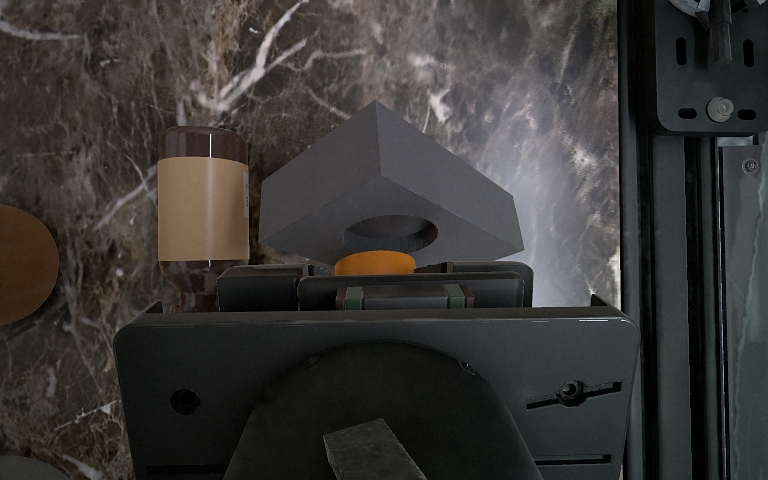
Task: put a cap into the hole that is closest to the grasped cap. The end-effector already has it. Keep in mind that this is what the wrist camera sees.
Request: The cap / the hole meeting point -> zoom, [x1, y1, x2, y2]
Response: [290, 110, 480, 300]
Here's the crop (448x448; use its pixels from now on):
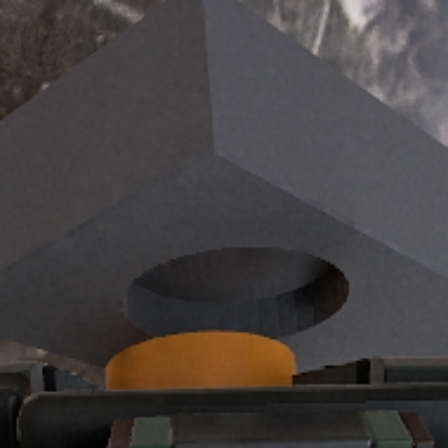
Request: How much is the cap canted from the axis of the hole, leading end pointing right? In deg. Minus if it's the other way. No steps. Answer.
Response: 0
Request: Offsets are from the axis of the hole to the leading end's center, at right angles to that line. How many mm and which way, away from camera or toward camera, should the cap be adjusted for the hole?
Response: 15.8 mm toward the camera.
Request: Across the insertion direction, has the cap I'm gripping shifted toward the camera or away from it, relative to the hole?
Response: It has shifted away from the camera.
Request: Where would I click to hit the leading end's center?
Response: [200, 368]
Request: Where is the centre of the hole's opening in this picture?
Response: [235, 301]
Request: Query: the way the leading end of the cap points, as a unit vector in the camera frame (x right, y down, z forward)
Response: [-0.07, -0.91, 0.40]
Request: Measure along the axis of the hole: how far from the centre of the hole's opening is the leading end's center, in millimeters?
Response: 5.0 mm
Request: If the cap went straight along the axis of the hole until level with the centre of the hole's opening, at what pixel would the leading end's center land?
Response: [198, 341]
